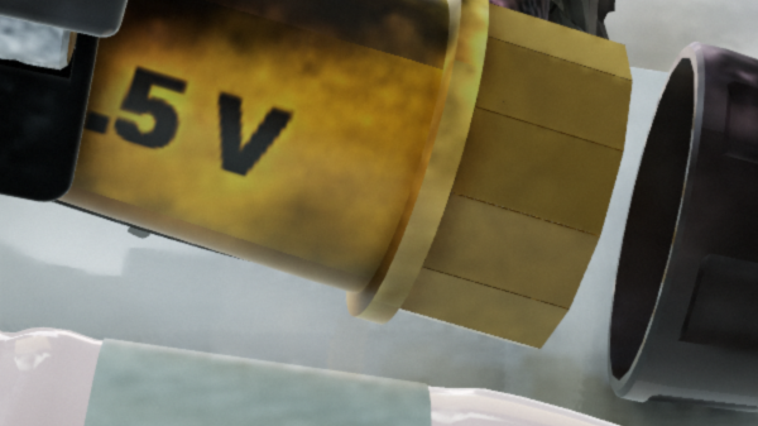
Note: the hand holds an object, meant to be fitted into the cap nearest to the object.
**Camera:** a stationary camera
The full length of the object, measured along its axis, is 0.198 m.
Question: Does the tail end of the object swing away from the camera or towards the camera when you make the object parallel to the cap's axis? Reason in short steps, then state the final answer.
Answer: If it were straight, the object would be seen about 83° from end-on
It's seen about 77° from end-on
Its tail end leans 83 - 77 = 6° towards the camera, so its leading end points away from the camera
Answer: away

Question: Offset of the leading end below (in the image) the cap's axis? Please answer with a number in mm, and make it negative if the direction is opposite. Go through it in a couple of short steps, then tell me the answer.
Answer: Leading end at [573, 196], cap at [650, 218]
Gap along the axis ≈ 11.6 mm
Pushed straight in, it lands at [652, 213]
Its miss has a component of 4.5 px up in the image
Scale that way ≈ 6.98 px/mm
Offset = 4.5 / 6.98 = 0.6 mm
Answer: -0.6

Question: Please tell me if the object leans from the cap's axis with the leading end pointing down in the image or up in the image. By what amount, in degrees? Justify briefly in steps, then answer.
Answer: Leading end at [573, 196]
50 mm back along its center line: [237, 97]
If it were straight, that would be at [229, 122]
The difference has a component of 26.2 px up in the image
At about 7.13 px/mm, that's 26.2 / 7.13 = 3.7 mm
Its tail end leans asin(3.7 / 50) = 4° that way, so its leading end points down in the image
Answer: down, 4°
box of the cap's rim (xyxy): [610, 57, 693, 379]
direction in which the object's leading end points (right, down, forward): [0.94, 0.28, 0.19]
